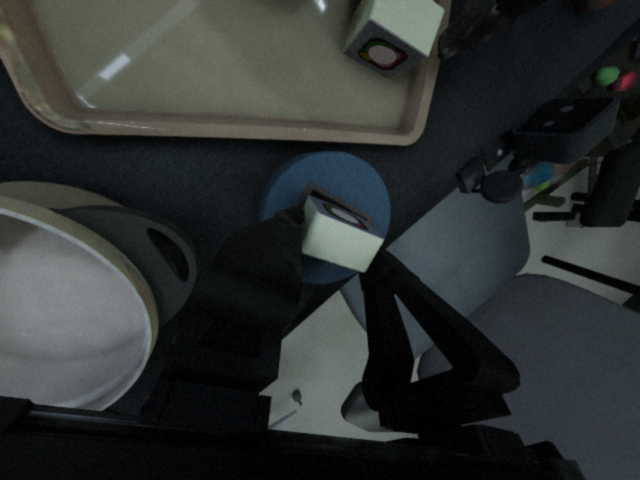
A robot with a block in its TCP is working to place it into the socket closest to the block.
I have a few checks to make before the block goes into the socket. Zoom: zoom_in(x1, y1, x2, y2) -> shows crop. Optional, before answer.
zoom_in(240, 160, 390, 310)
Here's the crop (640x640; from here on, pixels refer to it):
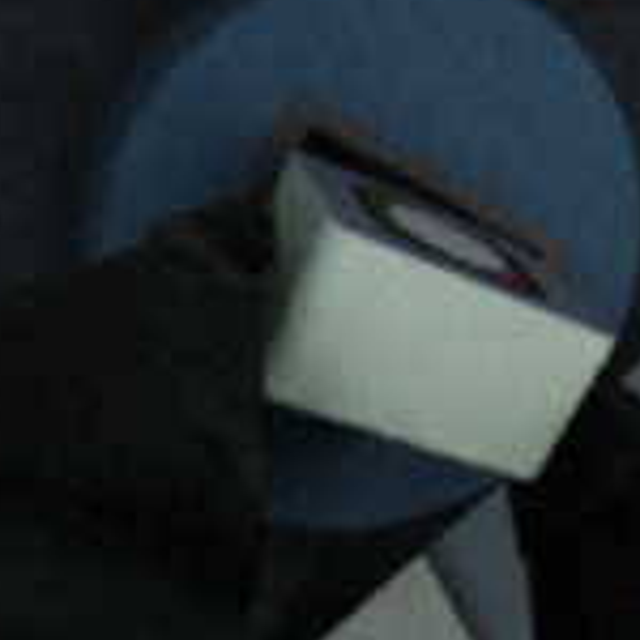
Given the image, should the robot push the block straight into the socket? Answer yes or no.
No. Swing the block's rear end 9° right and 3° toward the top of the picture, pivoting on its leading end. Roll it 5° clockwise, as seen from its rear end. Move the block 3.3 mm right and 2.8 mm toward the bottom of the picture. Then slide it straight in.
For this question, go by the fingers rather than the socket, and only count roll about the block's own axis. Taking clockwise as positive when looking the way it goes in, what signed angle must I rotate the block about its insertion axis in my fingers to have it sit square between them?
4°
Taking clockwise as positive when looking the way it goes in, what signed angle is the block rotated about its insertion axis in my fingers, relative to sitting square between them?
-4°
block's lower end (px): [380, 263]
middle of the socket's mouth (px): [392, 273]
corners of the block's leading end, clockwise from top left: [294, 146], [521, 242], [455, 366], [234, 285]
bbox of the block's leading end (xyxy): [234, 146, 521, 366]
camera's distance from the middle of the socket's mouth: 14.3 cm
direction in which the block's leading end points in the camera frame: [-0.15, -0.40, 0.90]
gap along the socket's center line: 3.8 mm
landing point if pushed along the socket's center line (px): [371, 256]
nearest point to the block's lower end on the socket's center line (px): [401, 280]
